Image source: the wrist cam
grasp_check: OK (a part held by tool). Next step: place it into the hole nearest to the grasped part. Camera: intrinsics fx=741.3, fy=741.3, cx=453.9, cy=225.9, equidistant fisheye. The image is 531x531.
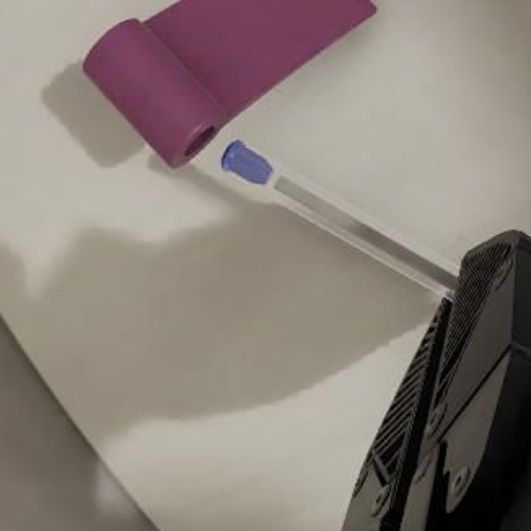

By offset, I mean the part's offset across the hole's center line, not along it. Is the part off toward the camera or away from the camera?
away from the camera
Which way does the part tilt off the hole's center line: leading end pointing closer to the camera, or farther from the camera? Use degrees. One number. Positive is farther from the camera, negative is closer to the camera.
2.0
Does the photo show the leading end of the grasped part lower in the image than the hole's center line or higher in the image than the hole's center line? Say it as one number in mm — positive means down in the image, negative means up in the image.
-2.6
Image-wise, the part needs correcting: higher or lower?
Lower
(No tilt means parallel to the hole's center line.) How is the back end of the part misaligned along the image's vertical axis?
Tilted up
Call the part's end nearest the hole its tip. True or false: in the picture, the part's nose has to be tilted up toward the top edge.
True
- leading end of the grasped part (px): (226, 152)
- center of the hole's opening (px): (199, 141)
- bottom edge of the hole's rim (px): (184, 156)
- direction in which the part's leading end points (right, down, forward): [-0.86, -0.50, -0.10]
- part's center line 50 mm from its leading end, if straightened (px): (387, 314)
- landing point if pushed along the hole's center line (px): (212, 137)
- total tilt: 15.3 degrees
